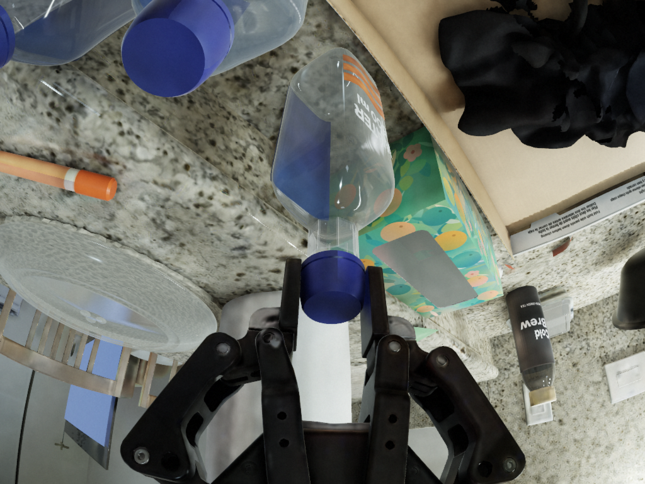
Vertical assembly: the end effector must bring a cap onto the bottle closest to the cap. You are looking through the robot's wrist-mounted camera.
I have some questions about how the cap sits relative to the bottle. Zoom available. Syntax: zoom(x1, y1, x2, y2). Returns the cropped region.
zoom(260, 210, 380, 330)
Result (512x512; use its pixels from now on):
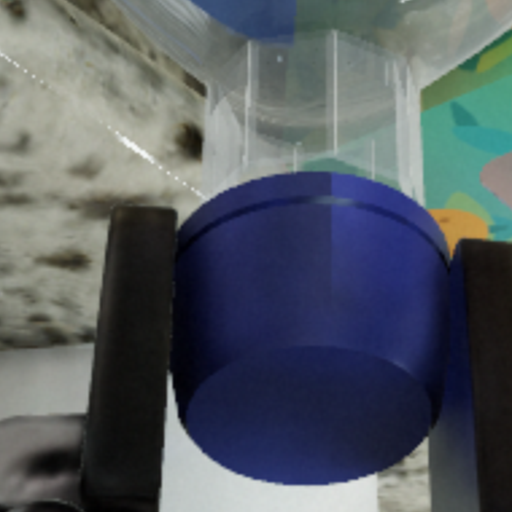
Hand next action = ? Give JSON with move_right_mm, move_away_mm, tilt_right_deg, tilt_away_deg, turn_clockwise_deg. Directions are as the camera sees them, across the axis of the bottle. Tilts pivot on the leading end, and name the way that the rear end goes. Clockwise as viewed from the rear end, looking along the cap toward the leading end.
{"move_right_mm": 0.5, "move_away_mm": 0.1, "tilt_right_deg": -1, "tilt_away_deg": 12, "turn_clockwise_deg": 0}
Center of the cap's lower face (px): (308, 264)
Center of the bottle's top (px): (313, 213)
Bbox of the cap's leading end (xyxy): [167, 164, 449, 351]
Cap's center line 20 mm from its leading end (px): (310, 408)
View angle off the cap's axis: 48°
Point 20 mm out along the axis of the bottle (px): (312, 370)
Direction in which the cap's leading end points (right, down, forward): [0.01, -0.68, 0.73]
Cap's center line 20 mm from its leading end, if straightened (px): (306, 428)
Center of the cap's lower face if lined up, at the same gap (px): (312, 265)
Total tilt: 12°
